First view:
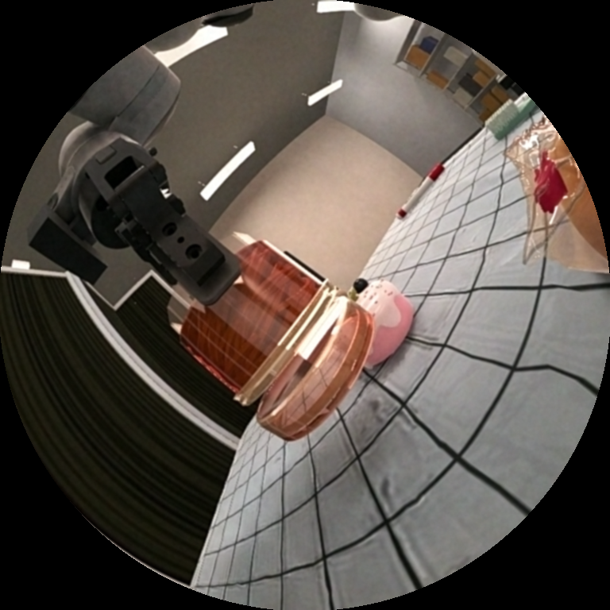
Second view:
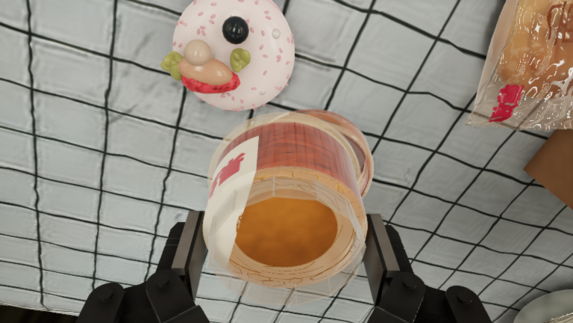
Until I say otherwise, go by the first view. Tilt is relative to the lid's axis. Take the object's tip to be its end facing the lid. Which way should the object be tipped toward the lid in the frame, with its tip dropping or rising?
rising

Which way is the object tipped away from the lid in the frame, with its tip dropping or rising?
dropping

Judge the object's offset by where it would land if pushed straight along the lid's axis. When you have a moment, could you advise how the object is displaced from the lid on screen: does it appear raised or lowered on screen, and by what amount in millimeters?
Raised, 2 mm

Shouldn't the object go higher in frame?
No

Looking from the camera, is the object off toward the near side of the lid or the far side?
Far side

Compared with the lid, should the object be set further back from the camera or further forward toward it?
Further forward

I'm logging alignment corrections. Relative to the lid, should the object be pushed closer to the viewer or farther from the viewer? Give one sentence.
It should be pushed closer to the viewer.
